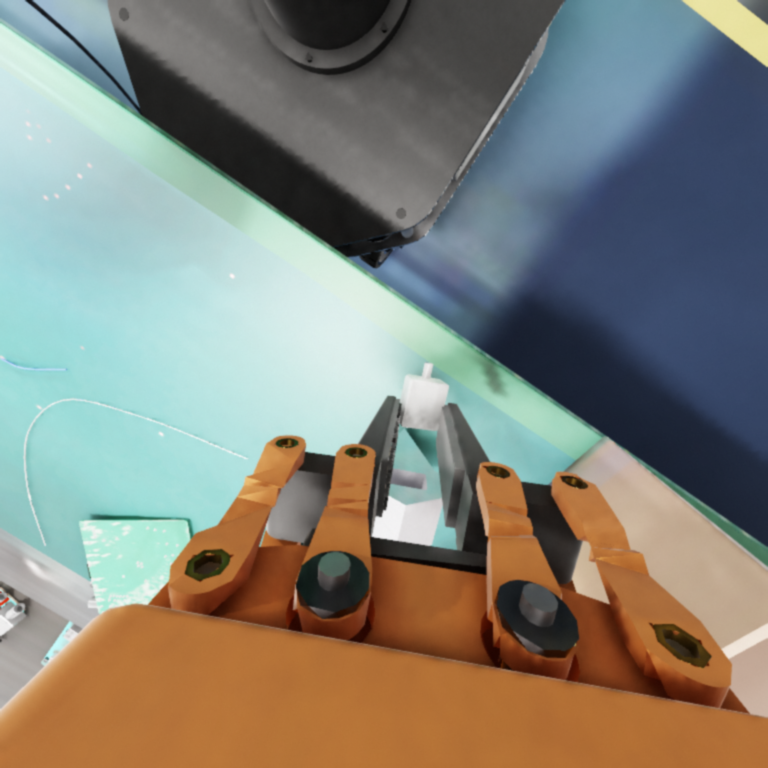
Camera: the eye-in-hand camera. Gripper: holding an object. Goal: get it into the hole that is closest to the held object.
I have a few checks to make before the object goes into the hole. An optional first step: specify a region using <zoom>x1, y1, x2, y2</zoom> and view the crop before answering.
<zoom>320, 290, 530, 500</zoom>
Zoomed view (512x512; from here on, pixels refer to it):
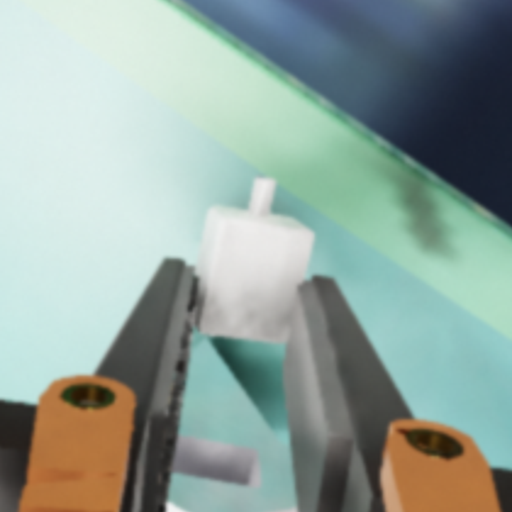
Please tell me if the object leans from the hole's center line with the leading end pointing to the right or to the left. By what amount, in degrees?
1° left
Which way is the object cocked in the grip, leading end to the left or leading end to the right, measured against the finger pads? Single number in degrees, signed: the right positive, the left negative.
-6
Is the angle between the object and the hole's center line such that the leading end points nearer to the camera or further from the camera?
Nearer
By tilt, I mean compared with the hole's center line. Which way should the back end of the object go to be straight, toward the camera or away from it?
Toward the camera, by 5°.
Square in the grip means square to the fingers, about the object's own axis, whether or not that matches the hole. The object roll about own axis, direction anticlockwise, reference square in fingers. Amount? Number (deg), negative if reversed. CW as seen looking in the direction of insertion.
+16
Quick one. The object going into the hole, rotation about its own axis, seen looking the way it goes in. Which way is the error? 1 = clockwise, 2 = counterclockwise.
2
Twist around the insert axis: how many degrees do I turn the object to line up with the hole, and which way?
13°, clockwise
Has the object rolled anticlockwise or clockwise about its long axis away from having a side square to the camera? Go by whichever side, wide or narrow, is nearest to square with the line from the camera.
Anticlockwise
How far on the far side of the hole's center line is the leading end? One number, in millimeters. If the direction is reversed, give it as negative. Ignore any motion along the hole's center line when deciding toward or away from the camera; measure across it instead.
+3.0
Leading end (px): (235, 330)
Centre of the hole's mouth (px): (207, 458)
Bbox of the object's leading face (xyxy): [183, 314, 289, 346]
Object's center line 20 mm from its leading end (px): (258, 233)
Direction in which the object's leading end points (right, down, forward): [-0.20, 0.96, 0.22]
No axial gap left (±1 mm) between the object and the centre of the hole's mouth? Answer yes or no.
No
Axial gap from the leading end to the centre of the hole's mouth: 27.6 mm
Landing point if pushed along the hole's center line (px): (208, 450)
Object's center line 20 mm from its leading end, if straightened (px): (256, 234)
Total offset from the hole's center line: 3.0 mm
